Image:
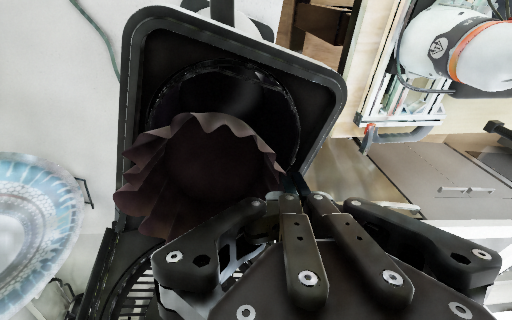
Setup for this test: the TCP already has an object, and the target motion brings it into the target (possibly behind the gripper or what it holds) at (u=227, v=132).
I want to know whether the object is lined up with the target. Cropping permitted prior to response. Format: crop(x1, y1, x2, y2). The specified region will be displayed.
crop(90, 0, 390, 300)
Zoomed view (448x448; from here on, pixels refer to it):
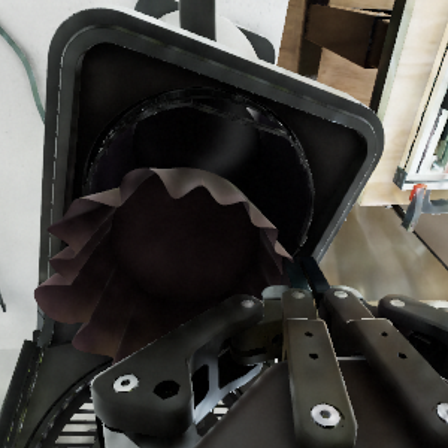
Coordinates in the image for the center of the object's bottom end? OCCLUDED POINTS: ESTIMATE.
(187, 240)
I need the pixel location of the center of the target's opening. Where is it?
(204, 197)
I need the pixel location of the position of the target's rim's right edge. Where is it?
(305, 194)
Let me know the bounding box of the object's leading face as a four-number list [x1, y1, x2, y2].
[110, 167, 259, 302]
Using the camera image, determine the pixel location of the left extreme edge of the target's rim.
(94, 200)
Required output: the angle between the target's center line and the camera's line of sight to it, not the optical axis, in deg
29.7°
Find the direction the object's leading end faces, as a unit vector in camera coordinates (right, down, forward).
[-0.11, -0.41, 0.91]
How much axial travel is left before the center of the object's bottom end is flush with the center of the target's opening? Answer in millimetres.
23.2 mm
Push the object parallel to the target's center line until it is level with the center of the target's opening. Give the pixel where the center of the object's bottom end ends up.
(187, 220)
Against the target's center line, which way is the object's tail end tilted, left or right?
Left
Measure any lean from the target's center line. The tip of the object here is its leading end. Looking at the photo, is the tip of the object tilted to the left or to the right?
To the right.
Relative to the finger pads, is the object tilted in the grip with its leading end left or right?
Left
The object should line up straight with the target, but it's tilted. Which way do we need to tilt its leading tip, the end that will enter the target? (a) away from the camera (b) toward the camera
b
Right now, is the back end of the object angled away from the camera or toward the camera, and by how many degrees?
Toward the camera, 12.5 degrees
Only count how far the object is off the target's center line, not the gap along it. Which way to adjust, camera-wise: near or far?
Near.
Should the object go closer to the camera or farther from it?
Closer
